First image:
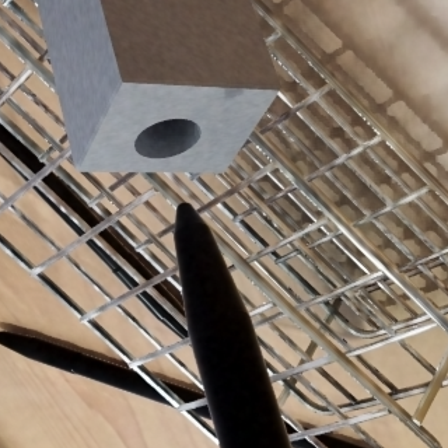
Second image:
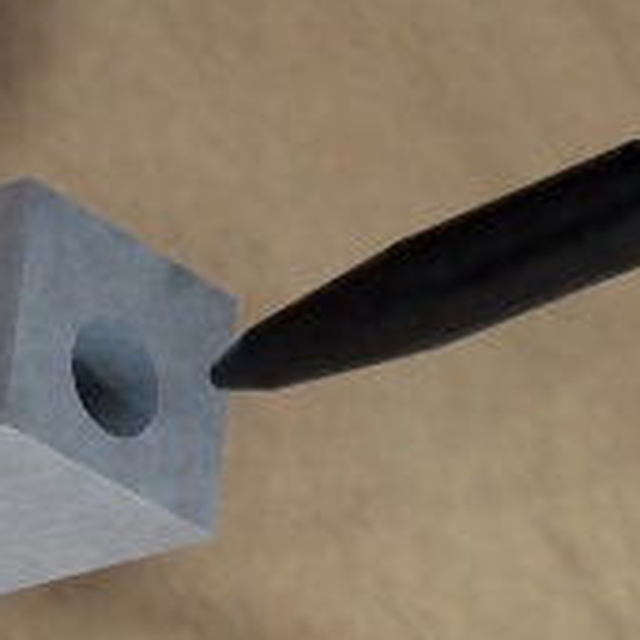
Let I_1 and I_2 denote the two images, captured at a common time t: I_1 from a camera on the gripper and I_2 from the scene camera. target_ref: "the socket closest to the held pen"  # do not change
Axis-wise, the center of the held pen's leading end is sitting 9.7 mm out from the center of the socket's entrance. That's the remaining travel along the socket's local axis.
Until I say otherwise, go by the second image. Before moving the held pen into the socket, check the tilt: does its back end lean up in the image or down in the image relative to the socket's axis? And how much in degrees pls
up, 5°

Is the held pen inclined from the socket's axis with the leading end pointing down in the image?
yes

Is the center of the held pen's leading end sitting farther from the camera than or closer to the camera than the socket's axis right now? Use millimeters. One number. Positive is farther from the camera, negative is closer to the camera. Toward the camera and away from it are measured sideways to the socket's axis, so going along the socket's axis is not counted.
-0.6
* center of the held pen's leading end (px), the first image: (183, 205)
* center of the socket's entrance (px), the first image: (167, 139)
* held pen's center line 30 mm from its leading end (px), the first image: (239, 397)
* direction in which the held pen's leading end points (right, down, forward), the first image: [-0.26, -0.79, 0.56]
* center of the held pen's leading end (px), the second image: (215, 378)
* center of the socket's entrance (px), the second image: (115, 376)
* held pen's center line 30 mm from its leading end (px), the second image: (531, 248)
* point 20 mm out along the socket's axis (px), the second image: (318, 315)
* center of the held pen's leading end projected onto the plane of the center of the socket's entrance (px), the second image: (119, 406)
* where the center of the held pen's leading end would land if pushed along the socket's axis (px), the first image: (167, 148)

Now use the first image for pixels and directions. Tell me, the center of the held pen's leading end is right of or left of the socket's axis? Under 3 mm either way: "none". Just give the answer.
none
